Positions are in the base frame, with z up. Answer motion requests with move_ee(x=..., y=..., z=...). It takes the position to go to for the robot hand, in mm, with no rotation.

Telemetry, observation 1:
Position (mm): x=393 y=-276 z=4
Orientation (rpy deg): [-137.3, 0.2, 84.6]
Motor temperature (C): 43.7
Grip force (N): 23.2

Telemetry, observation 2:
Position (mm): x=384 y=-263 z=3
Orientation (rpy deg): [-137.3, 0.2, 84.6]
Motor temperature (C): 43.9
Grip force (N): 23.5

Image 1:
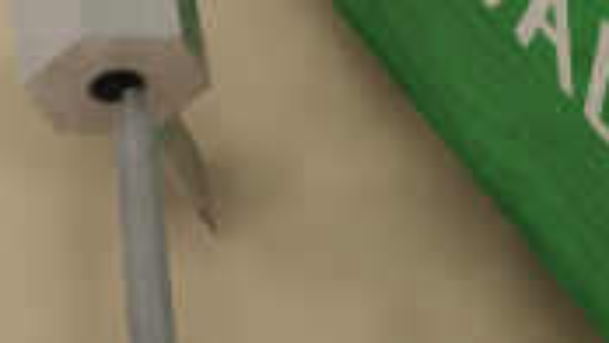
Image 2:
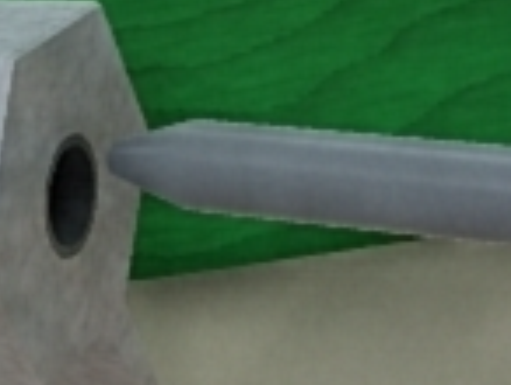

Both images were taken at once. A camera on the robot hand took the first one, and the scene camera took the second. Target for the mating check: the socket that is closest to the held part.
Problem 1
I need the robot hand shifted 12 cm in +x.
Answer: move_ee(x=504, y=-263, z=3)

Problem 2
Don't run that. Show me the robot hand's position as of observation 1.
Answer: x=393 y=-276 z=4

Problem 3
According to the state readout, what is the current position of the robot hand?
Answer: x=384 y=-263 z=3
